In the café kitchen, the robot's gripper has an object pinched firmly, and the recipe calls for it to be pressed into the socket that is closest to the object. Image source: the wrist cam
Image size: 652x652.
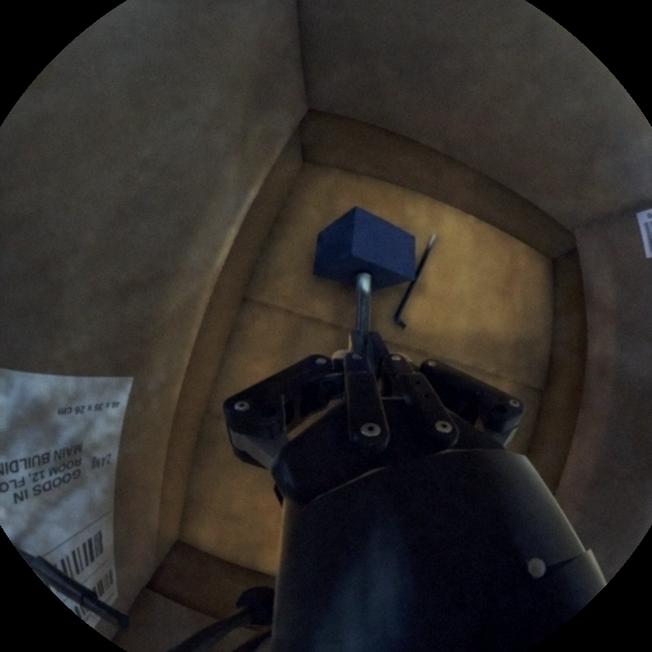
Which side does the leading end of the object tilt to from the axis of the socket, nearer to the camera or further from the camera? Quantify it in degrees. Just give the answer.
0°
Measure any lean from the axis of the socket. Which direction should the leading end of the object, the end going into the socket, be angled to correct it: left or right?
right
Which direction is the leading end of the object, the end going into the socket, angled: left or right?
left
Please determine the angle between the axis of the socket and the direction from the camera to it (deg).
69
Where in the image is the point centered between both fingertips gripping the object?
[362, 344]
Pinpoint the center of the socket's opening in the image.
[364, 273]
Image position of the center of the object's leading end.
[363, 275]
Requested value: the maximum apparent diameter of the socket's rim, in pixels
19
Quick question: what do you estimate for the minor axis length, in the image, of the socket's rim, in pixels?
7
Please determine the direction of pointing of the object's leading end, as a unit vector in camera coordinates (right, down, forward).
[0.05, -0.99, 0.16]
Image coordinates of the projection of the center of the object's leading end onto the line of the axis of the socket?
[364, 274]
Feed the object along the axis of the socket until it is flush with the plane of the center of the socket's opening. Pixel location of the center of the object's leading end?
[363, 274]
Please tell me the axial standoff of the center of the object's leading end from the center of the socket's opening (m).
0.0011
